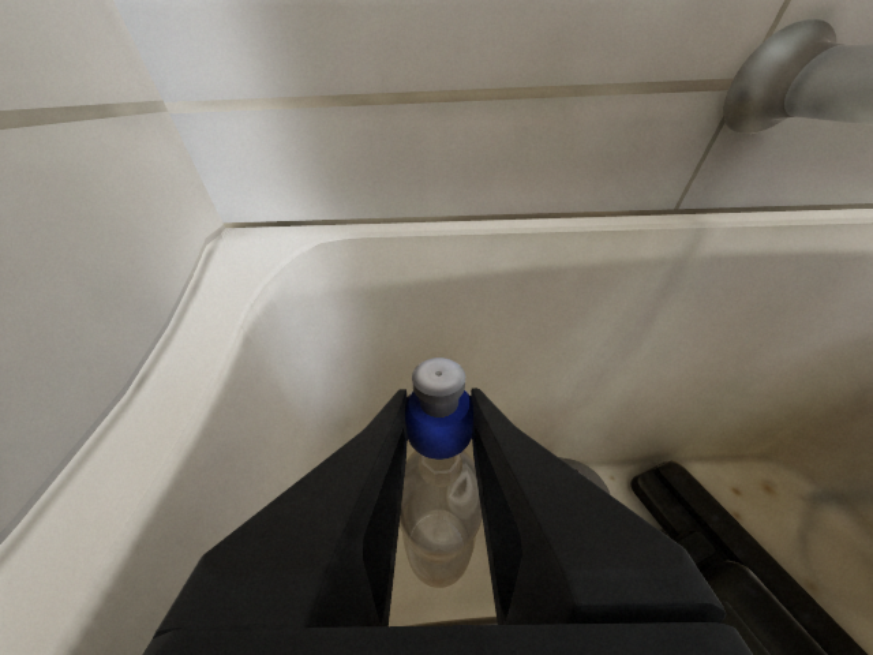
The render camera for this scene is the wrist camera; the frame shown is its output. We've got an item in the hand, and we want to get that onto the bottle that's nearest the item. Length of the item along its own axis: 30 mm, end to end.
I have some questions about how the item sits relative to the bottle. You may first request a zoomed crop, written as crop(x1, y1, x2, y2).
crop(330, 360, 550, 580)
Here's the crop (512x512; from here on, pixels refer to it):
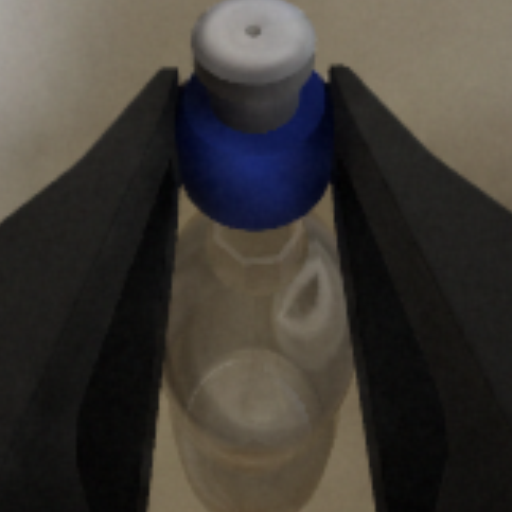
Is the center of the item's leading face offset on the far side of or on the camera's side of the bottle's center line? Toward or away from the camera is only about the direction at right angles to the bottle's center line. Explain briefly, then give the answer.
Lower end at (255, 158), bottle at (257, 218)
Gap along the axis ≈ 42.3 mm
Pushed straight on, it lands at (254, 262)
Its miss has a component of 44.6 px towards the camera
Scale that way ≈ 4.63 px/mm
Offset = 44.6 / 4.63 = 9.6 mm
Answer: camera's side
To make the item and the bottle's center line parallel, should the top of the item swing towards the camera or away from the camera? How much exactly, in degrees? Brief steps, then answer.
If it were straight, the item would be seen about 30° from end-on
It's seen about 36° from end-on
Its top leans 36 - 30 = 6° away from the camera, so its lower end points towards the camera
Answer: 6° towards
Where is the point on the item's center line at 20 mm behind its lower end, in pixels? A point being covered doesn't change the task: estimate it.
(253, 78)
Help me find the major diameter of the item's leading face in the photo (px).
154
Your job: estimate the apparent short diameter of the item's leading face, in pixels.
132
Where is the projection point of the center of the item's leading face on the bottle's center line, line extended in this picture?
(259, 109)
